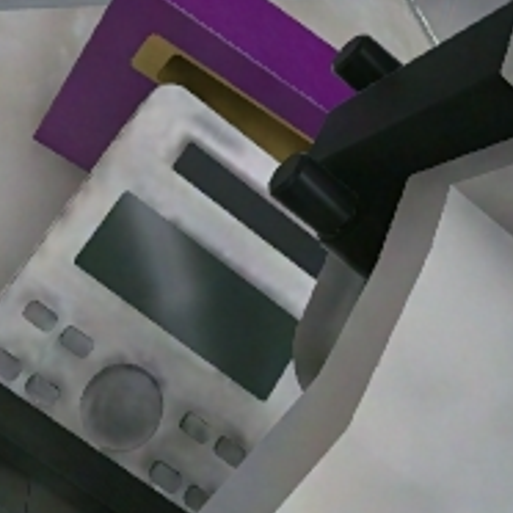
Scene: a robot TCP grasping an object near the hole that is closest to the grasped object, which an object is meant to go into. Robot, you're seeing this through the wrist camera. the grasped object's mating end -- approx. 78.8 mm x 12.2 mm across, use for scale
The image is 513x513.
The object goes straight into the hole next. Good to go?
No. Swing the object's back end 16° right and 18° to the near side, pivoting on its leading end. Then push it straight in.
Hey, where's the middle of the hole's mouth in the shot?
[281, 143]
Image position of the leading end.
[274, 166]
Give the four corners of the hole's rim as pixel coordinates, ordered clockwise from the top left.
[176, 50], [406, 208], [371, 221], [154, 77]
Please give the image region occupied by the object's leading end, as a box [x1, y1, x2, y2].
[164, 78, 387, 246]
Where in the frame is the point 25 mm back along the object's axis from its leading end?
[224, 240]
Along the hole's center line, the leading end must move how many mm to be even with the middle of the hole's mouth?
8 mm
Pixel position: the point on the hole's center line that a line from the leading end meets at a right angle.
[274, 165]
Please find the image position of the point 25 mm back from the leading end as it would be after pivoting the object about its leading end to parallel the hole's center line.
[250, 242]
